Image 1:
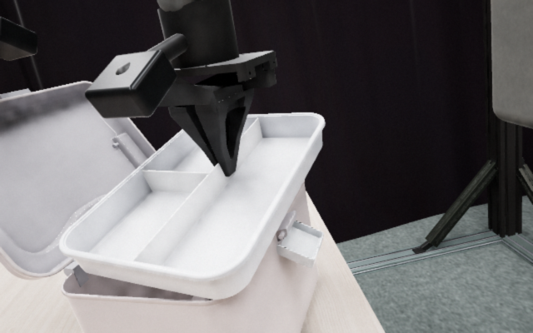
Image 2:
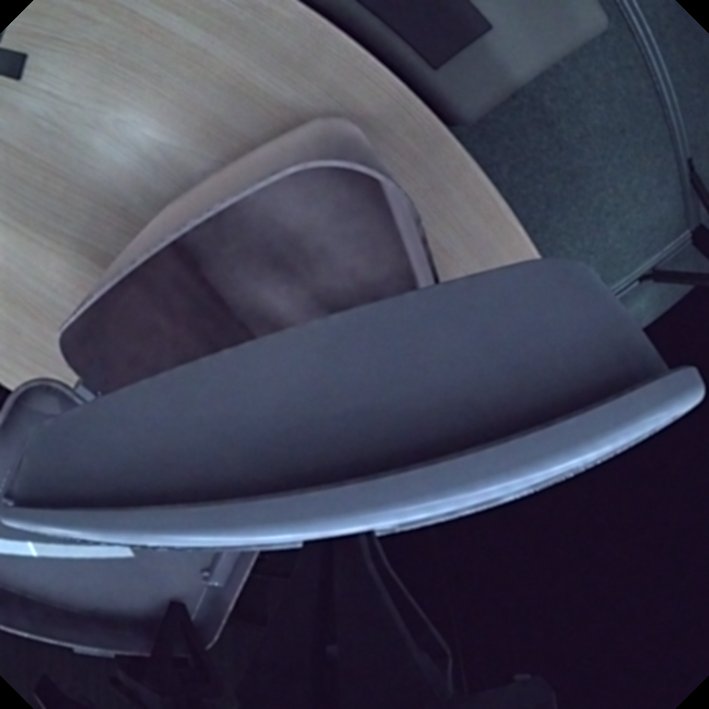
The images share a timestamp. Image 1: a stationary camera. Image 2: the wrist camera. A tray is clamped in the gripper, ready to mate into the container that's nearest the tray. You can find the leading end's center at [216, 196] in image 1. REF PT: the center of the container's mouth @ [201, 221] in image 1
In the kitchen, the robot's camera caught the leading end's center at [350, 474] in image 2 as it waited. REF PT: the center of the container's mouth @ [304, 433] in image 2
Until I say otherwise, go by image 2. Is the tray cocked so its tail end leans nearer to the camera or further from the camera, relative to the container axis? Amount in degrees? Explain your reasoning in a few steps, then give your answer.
If it were straight, the tray would be seen about 69° from end-on
It's seen about 78° from end-on
Its tail end leans 78 - 69 = 9° further from the camera, so its leading end points nearer to the camera
=> 9° further
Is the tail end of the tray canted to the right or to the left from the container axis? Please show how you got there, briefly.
Leading end at [350, 474]
20 mm back along its center line: [358, 519]
If it were straight, that would be at [352, 519]
The difference has a component of 6.4 px to the right
At about 2.47 px/mm, that's 6.4 / 2.47 = 2.6 mm
Its tail end leans asin(2.6 / 20) = 7° that way, so its leading end points to the left
=> Right
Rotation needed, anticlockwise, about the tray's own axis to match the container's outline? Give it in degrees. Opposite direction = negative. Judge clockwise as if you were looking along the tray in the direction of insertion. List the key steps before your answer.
Across its leading end, its midline runs from [211, 496] to [517, 427]
Matched to the container, that would run from [221, 498] to [520, 421]
So it's rolled about 6° clockwise
=> 6
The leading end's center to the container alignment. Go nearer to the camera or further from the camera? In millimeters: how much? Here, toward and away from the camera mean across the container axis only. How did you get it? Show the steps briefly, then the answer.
Image 2: leading end at [350, 474], container at [304, 433]
Image 1: leading end at [216, 196], container at [201, 221]
Let g be the gap along the axis, d the offset away from image 2's camera, and s the offset to the right in image 2
s ≈ 20.6 mm
In image 2 it looks 16.7 mm out along the axis: 0.88 g + 0.47 d - 0.03 s = 16.7
In image 1 it looks 18.1 mm across the axis (right is positive): -0.87 d + 0.49 s = 18.1
Solving: g = 24.6 mm, d = -9.2 mm
=> 9.2 mm further
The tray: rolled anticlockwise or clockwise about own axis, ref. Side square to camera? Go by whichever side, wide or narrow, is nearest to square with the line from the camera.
Anticlockwise
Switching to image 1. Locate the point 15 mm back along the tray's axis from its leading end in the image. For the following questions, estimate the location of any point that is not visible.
[211, 182]
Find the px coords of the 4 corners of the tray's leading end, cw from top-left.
[70, 271], [205, 140], [327, 139], [238, 306]
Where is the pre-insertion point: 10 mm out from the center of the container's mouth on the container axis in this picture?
[199, 211]
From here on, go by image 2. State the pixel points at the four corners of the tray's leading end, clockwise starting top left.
[13, 428], [621, 231], [488, 467], [295, 512]
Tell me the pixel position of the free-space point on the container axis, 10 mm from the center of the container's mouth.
[304, 452]
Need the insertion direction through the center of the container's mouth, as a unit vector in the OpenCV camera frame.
[-0.05, -0.74, 0.67]
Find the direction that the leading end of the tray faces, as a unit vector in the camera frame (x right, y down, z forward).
[-0.17, -0.83, 0.53]
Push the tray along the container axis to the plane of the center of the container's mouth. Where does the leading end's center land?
[348, 424]
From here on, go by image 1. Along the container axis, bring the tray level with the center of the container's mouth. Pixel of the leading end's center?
[223, 221]
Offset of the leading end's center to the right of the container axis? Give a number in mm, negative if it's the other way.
18.4
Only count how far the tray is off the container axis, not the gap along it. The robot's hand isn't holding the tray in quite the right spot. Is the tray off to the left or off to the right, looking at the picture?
It's off to the right.
